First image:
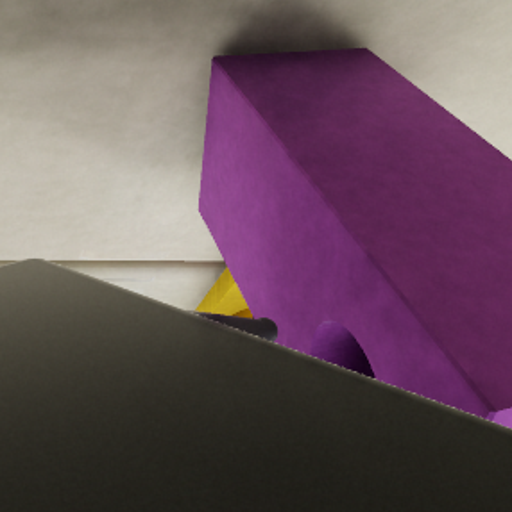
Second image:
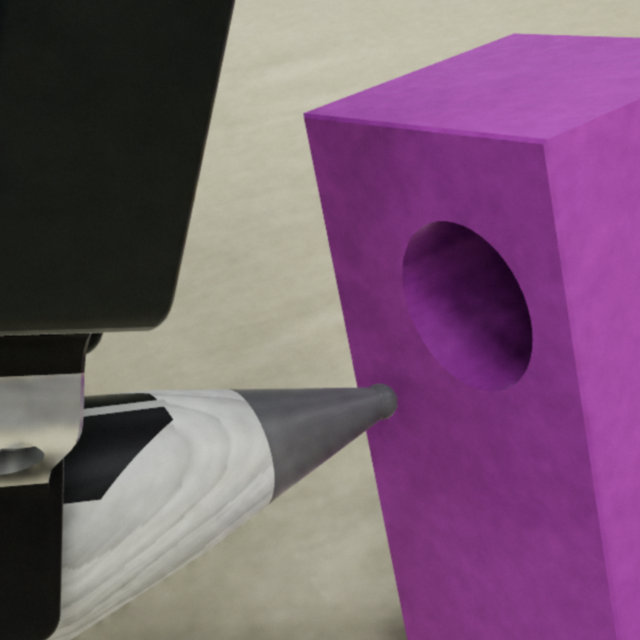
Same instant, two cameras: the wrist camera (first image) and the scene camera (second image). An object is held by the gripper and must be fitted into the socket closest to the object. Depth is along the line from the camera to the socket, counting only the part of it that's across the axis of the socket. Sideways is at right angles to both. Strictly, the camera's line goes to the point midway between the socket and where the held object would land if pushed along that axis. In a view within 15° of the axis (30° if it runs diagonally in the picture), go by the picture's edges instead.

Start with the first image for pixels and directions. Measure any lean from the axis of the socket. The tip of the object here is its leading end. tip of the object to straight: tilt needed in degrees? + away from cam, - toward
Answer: -8.6°
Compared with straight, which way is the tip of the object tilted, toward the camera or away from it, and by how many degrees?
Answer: Away from the camera, 8.6°
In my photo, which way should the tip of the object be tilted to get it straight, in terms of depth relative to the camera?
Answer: Toward the camera
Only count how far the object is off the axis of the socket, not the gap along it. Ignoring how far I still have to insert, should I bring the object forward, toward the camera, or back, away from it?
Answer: I should bring it forward.
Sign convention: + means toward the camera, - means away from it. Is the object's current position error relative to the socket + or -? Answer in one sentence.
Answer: The error is -.
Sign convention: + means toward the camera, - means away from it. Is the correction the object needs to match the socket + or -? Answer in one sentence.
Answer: The correction is +.
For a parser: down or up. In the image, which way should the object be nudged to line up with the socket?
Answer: down
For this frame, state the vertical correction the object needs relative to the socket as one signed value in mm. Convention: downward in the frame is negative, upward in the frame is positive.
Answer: -15.4 mm
